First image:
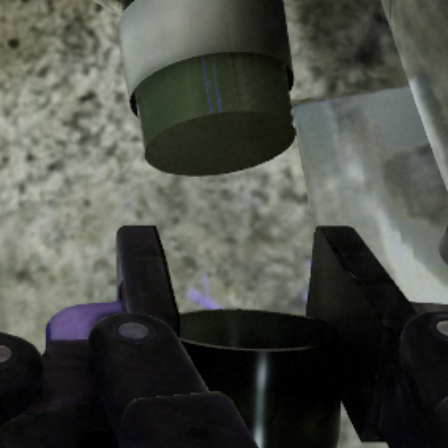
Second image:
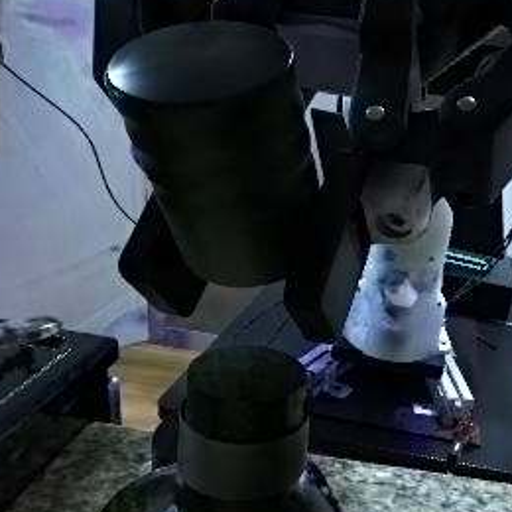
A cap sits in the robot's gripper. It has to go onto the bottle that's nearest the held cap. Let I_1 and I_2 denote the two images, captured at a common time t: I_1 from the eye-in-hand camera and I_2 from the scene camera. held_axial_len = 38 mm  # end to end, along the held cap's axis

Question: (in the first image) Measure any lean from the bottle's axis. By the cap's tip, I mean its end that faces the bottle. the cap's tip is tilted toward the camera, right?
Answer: yes
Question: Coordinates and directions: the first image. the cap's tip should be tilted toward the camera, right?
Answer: no
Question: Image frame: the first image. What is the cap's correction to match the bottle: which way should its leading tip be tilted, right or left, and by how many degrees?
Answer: Left, 10 degrees
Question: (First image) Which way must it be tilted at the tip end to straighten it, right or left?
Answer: left
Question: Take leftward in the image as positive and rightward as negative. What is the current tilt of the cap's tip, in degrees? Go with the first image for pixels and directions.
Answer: -10°
